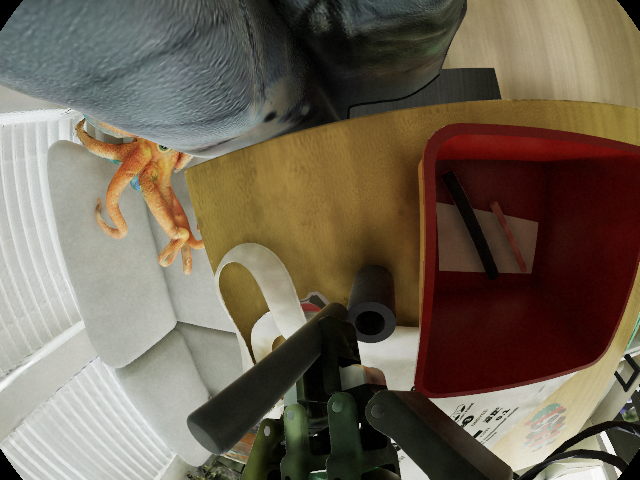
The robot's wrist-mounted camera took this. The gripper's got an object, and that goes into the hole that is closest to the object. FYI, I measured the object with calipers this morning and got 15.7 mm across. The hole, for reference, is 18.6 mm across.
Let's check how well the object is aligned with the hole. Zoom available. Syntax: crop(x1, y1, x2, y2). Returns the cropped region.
crop(270, 240, 450, 420)
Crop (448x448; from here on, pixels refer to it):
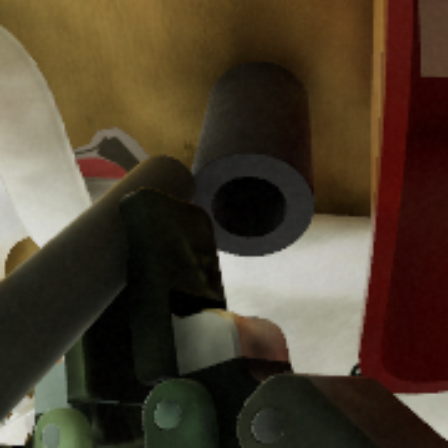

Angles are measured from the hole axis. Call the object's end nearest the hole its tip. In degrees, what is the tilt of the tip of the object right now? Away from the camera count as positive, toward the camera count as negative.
+8°

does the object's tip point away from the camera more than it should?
yes

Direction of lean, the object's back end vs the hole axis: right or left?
left

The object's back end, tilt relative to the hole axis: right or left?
left

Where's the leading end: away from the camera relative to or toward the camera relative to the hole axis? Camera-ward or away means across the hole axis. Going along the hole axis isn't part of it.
toward

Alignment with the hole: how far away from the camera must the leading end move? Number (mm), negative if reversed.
6.3
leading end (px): [167, 183]
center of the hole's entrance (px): [249, 208]
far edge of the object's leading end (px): [161, 211]
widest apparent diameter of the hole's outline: 77 px
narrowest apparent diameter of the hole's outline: 61 px
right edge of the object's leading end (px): [198, 192]
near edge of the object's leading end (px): [173, 153]
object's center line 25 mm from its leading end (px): [122, 229]
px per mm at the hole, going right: 4.0
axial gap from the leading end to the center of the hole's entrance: 4.9 mm
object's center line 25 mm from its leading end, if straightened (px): [146, 249]
